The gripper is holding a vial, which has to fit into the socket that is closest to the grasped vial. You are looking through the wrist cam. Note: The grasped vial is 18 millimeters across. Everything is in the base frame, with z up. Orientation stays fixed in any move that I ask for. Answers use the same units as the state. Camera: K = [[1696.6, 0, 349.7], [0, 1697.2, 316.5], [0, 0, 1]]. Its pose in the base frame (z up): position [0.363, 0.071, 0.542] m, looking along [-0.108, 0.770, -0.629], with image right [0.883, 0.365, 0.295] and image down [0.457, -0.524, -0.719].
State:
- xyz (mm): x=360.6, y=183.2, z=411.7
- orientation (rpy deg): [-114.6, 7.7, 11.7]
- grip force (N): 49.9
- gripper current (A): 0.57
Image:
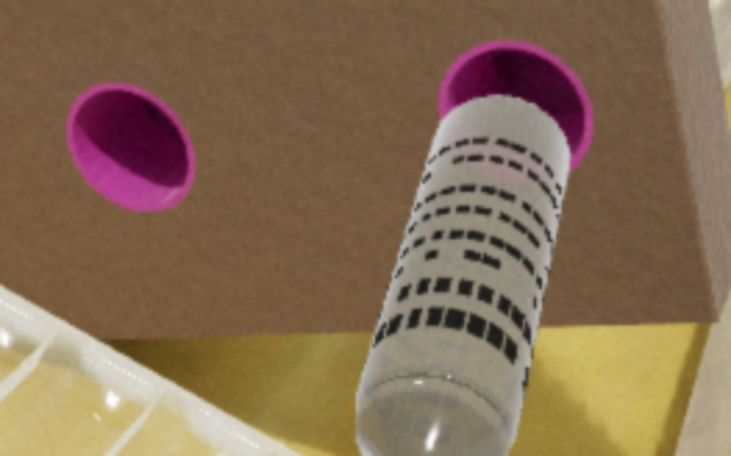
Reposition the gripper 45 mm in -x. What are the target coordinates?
x=315.6, y=183.2, z=411.7
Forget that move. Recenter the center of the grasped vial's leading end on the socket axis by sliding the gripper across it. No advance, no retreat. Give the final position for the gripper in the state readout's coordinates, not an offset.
x=359.9, y=183.2, z=413.9
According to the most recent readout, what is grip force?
49.9 N
